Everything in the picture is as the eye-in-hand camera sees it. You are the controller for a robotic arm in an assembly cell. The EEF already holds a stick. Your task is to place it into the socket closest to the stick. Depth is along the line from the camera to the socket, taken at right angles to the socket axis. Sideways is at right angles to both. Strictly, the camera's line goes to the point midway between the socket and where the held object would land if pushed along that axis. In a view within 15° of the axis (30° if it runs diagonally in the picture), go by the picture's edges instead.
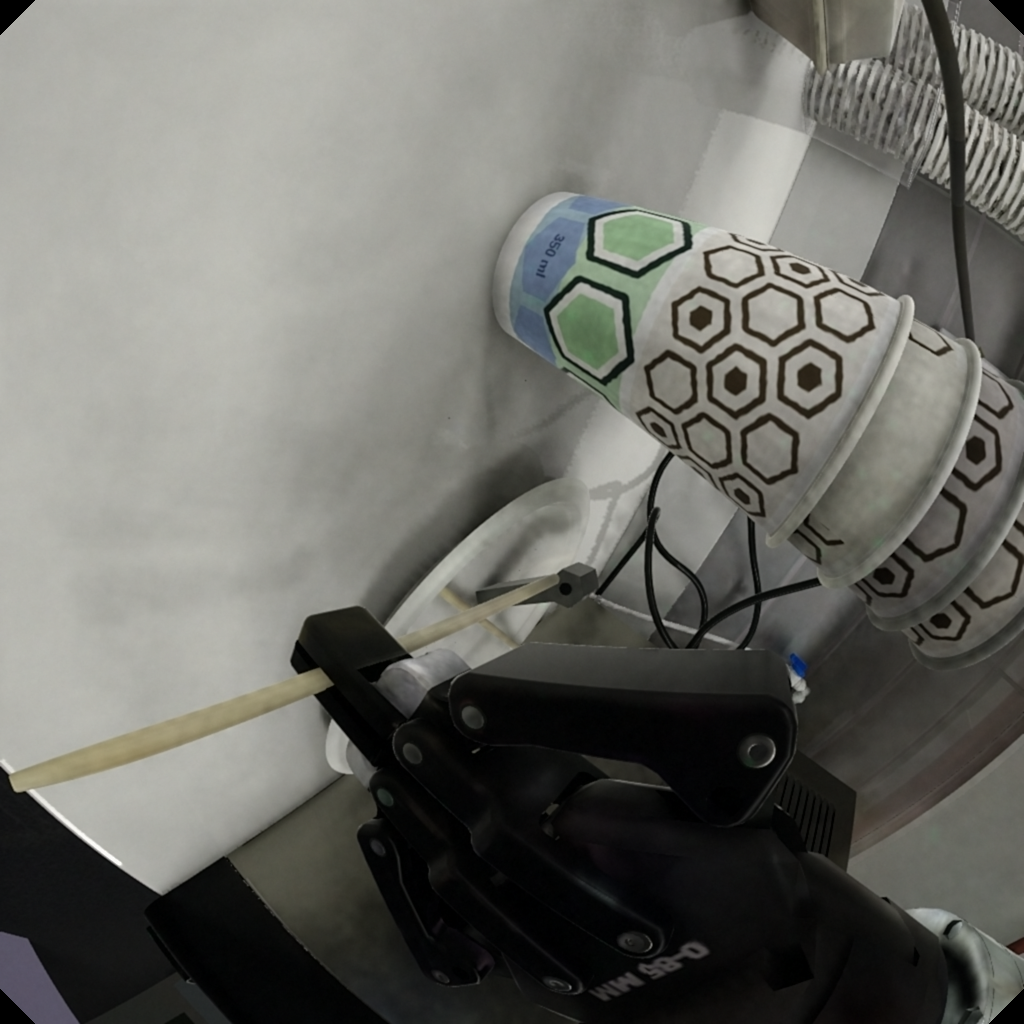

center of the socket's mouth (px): (565, 589)
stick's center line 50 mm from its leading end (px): (507, 600)
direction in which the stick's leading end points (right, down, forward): [0.46, -0.05, 0.89]
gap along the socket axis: 28.1 mm
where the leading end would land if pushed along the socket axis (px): (574, 570)
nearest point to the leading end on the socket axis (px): (545, 599)
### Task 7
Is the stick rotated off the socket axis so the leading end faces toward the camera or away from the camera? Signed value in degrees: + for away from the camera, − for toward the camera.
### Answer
0
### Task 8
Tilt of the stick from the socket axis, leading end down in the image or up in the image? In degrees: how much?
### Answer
0 deg
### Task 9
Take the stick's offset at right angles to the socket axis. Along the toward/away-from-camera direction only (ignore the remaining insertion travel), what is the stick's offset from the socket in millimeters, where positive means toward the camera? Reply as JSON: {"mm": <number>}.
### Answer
{"mm": 9.4}
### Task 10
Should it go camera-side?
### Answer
No.
